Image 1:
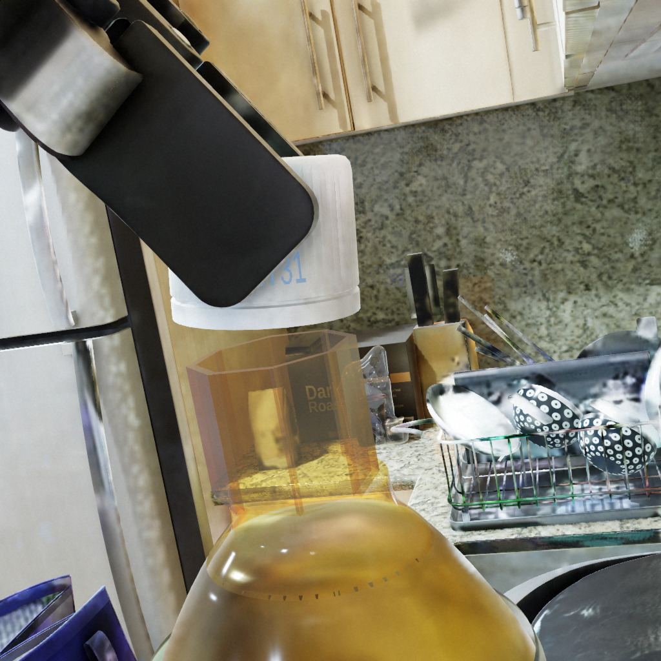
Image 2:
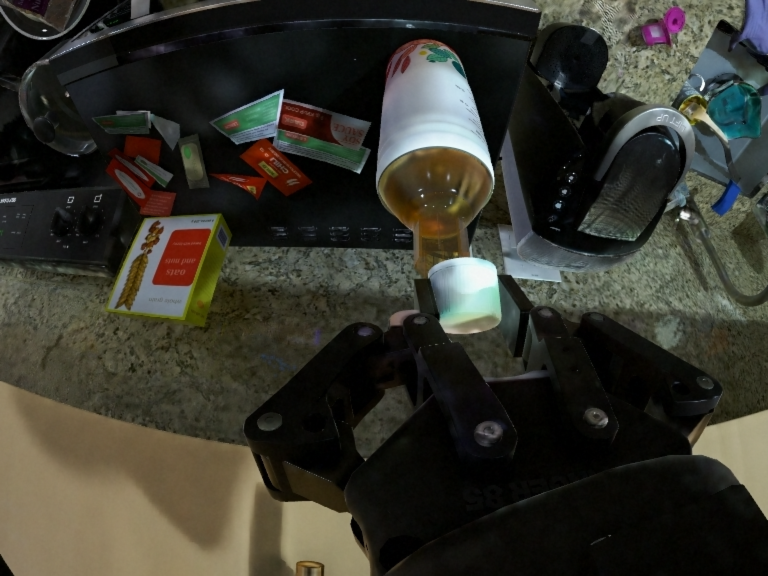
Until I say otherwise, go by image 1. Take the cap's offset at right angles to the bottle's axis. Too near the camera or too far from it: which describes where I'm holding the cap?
Too far from it.
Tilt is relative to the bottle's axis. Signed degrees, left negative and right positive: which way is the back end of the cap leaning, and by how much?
+6°
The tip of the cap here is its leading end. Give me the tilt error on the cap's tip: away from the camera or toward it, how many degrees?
Away from the camera, 2°
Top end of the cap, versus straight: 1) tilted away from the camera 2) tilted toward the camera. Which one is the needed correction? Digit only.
1
